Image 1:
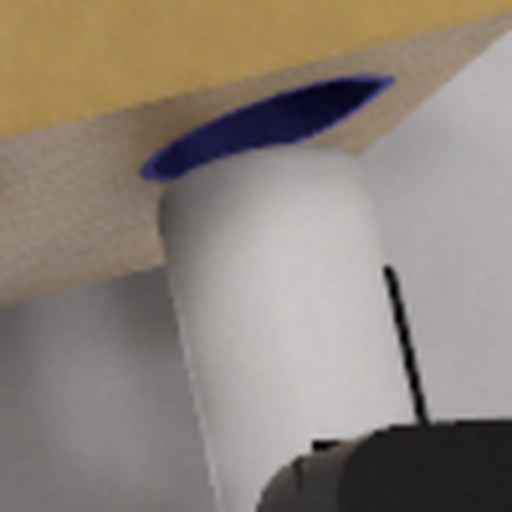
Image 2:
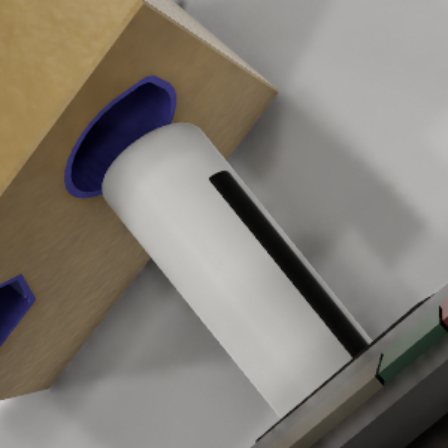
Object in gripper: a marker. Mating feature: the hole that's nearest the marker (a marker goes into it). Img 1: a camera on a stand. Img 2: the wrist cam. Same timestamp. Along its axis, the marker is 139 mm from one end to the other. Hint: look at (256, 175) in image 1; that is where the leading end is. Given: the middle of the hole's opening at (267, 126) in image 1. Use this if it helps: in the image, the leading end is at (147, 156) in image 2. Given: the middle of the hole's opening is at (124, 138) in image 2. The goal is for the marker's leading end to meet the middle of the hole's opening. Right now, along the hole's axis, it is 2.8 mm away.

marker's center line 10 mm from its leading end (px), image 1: (281, 292)

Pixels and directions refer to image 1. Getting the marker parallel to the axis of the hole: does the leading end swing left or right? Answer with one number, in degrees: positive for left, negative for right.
8

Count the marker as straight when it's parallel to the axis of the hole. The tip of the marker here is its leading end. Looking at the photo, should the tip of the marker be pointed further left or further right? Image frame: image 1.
It should be pointed further left.
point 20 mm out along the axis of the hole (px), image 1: (357, 357)
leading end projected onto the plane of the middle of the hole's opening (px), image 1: (243, 143)

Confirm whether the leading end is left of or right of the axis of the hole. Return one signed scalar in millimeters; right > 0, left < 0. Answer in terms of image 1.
-2
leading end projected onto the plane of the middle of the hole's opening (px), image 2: (133, 144)
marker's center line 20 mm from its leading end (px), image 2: (234, 264)

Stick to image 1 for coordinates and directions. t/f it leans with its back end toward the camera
true
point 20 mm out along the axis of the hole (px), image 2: (231, 229)

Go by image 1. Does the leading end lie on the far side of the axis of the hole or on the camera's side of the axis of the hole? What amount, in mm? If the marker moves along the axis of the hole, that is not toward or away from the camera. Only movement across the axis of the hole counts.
3 mm to the far side

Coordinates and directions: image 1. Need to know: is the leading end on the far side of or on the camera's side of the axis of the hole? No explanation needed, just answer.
far side
